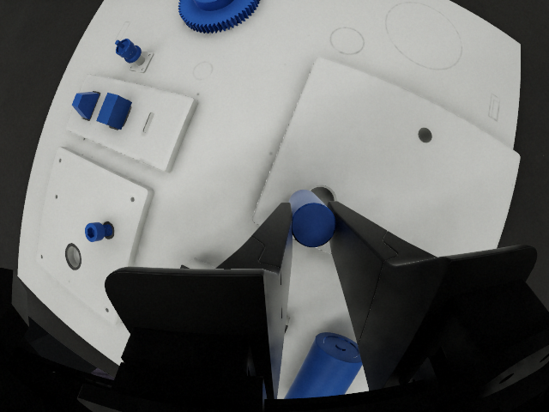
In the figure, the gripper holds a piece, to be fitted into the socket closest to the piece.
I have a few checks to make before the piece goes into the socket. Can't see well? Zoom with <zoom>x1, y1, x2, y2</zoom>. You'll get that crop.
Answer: <zoom>270, 160, 390, 280</zoom>
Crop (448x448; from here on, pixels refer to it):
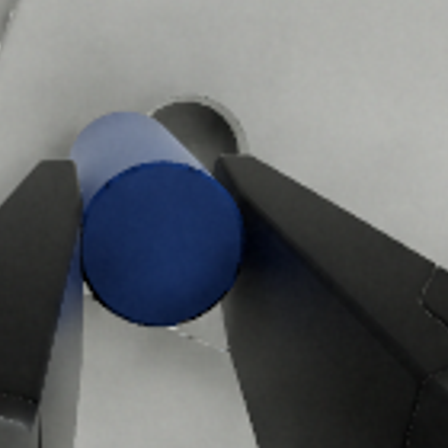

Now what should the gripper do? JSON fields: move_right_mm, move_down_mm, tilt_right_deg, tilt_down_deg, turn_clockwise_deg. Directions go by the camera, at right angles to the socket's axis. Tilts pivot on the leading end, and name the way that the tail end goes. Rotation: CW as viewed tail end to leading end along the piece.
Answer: {"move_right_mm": 9.4, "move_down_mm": -1.9, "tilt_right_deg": -6, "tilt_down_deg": -8, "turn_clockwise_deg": 0}
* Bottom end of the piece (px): (124, 167)
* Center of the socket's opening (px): (189, 153)
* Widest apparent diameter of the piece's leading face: 113 px
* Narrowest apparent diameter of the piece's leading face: 111 px
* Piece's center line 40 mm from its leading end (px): (155, 224)
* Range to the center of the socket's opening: 14.7 cm
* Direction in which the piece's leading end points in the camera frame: [0.02, -0.15, 0.99]

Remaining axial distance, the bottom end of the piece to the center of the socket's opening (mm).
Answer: Unclear from nearly end-on: roughly 0 to 10 mm. A side view would settle it.
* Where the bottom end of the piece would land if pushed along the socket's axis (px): (124, 166)
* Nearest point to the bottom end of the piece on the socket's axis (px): (190, 153)
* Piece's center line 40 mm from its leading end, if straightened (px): (115, 169)
